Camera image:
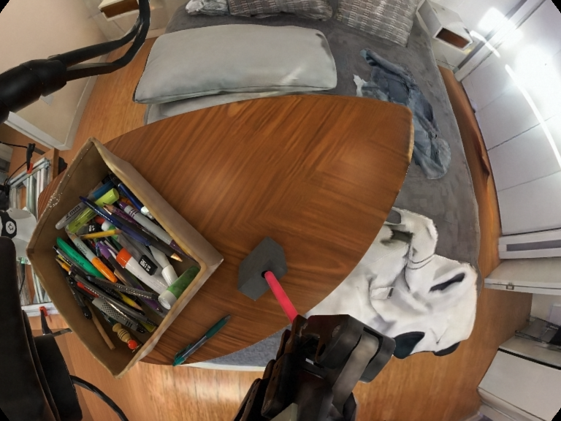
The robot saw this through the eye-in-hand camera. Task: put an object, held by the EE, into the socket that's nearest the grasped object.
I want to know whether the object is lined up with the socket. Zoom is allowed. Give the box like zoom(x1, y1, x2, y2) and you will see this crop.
zoom(220, 230, 320, 330)
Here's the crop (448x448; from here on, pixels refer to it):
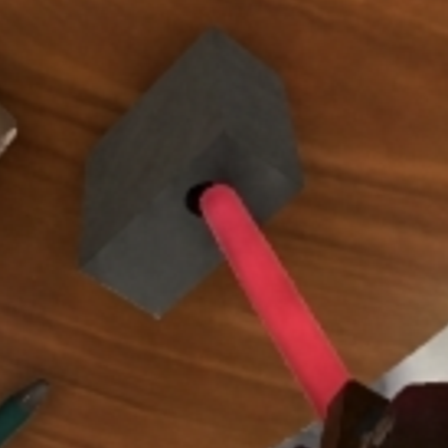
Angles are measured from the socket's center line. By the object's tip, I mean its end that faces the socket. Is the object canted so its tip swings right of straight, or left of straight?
Left
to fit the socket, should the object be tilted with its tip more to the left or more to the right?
right
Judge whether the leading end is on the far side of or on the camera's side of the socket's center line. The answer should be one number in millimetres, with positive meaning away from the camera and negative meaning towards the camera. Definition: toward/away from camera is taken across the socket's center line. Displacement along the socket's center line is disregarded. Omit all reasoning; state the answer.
-3.7
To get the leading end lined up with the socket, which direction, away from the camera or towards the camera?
away
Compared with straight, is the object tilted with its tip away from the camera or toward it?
It's tilted with its tip toward the camera.
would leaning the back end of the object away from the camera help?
no
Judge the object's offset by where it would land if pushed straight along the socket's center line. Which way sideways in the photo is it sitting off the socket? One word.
right
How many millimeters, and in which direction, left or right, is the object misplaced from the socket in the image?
2.0 mm, right
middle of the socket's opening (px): [206, 199]
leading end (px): [214, 194]
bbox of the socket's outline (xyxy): [184, 182, 228, 217]
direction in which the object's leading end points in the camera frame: [-0.40, -0.43, 0.81]
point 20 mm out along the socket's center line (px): [210, 253]
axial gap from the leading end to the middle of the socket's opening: 3.2 mm
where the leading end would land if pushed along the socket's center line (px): [213, 186]
